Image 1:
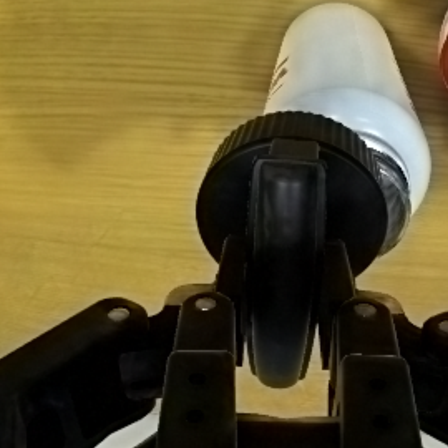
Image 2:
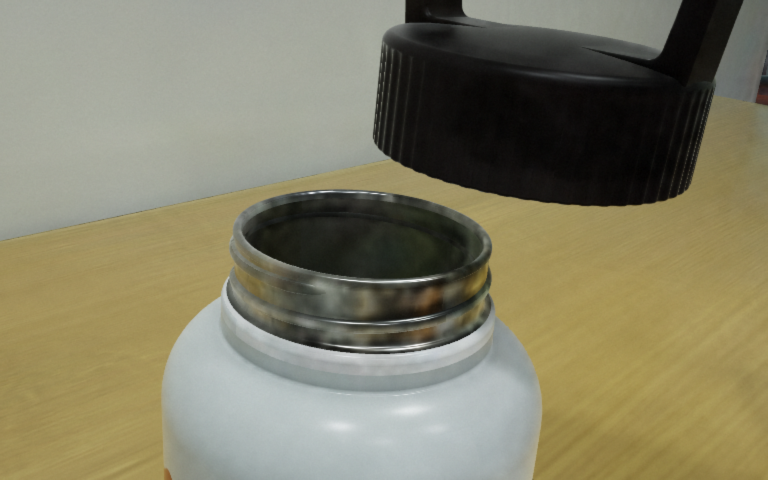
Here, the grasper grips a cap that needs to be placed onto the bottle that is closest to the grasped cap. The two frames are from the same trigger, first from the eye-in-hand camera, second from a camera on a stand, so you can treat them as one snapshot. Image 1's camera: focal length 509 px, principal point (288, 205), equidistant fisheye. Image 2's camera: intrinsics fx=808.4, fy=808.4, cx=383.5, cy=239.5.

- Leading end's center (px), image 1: (294, 191)
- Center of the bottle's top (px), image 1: (345, 217)
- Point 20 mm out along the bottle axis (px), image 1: (346, 246)
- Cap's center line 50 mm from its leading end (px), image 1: (284, 278)
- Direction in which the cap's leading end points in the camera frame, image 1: [0.07, -0.56, 0.83]
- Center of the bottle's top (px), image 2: (364, 228)
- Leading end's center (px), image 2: (527, 154)
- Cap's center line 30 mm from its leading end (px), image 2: (552, 13)
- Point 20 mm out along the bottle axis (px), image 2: (371, 142)
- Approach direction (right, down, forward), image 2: [-0.08, 0.93, 0.36]
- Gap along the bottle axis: 20 mm
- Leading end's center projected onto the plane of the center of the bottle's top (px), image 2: (514, 240)
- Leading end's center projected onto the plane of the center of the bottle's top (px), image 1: (297, 164)
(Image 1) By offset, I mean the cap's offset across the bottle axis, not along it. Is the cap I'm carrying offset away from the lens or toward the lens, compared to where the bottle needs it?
It's offset toward the lens.
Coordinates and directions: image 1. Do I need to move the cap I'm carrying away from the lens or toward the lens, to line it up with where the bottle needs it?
I need to move it away from the lens.
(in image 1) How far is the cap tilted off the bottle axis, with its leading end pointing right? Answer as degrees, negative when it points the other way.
0
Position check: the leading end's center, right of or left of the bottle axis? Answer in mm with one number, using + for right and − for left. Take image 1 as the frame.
-21
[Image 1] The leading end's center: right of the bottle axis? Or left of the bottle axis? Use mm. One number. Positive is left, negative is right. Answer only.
+21
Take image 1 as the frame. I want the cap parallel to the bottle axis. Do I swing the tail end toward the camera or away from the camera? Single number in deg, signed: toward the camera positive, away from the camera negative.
-1
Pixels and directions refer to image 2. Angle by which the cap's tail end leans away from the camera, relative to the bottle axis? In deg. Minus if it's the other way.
0
